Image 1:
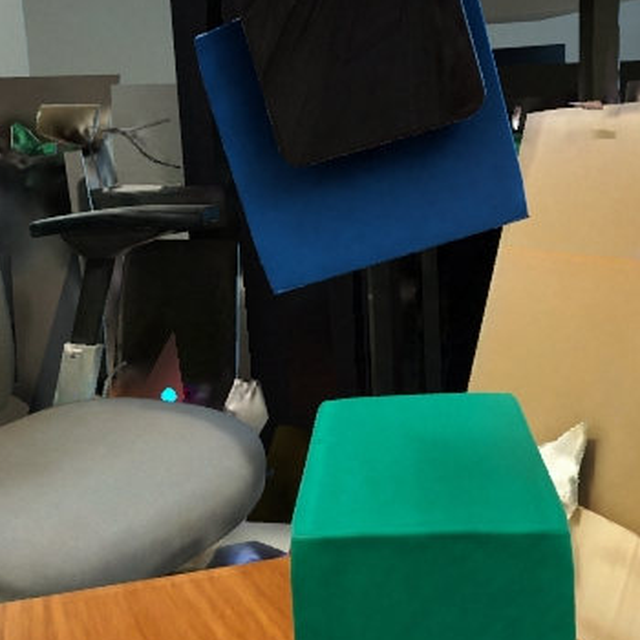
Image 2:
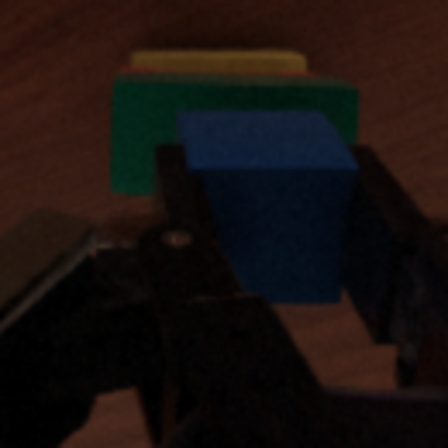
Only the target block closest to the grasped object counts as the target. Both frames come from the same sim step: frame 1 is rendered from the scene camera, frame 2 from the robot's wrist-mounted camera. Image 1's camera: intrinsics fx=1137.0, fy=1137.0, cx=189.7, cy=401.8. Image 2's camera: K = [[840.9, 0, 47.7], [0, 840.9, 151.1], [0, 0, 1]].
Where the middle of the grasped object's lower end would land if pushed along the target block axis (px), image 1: [403, 449]
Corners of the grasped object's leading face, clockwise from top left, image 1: [288, 246], [501, 180], [533, 217], [271, 296]
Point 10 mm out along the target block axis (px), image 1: [418, 370]
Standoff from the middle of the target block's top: 26.9 mm
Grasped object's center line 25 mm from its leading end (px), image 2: [266, 229]

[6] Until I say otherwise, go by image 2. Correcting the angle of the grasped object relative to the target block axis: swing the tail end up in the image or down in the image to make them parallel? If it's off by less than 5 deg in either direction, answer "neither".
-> Up
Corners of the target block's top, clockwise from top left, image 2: [111, 80], [362, 86], [353, 204], [109, 195]
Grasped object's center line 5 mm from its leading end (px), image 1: [383, 193]
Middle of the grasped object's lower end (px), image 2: [243, 172]
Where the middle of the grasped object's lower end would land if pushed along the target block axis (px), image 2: [232, 150]
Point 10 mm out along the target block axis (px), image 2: [235, 149]
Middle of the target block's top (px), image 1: [420, 448]
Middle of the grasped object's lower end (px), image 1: [395, 233]

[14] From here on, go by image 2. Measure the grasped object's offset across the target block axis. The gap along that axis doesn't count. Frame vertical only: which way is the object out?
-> Toward the bottom

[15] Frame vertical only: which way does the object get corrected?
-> Toward the top
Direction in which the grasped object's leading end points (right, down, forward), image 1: [0.32, 0.91, 0.25]

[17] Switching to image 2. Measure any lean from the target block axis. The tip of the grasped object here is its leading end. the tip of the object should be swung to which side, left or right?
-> right

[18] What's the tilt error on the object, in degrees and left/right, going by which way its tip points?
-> 4° left
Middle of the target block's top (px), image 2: [231, 142]

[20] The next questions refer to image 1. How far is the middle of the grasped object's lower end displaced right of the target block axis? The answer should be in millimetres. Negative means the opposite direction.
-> -2.1

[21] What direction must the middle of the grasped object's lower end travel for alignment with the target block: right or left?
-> Right

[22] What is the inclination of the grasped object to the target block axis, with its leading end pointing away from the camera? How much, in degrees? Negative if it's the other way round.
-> 5

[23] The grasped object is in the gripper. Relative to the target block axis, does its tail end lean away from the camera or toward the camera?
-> Toward
